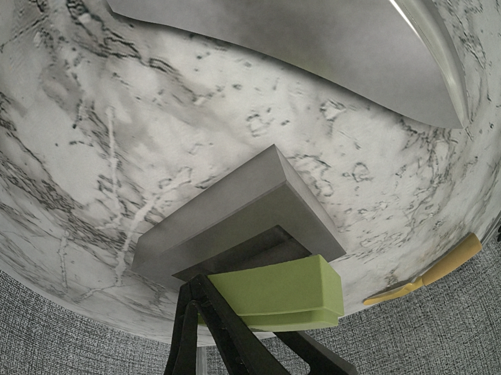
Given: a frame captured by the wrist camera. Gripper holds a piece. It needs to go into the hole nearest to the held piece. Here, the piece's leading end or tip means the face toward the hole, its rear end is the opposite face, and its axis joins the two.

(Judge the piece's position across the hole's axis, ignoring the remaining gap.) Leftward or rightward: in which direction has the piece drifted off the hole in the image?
Rightward
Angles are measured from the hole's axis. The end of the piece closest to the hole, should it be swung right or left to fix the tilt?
It should be swung left.
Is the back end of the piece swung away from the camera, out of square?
Yes
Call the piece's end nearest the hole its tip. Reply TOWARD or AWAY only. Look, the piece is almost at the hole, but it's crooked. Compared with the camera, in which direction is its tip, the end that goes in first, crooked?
TOWARD
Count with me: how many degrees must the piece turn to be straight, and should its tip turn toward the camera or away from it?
6 degrees, away from the camera.
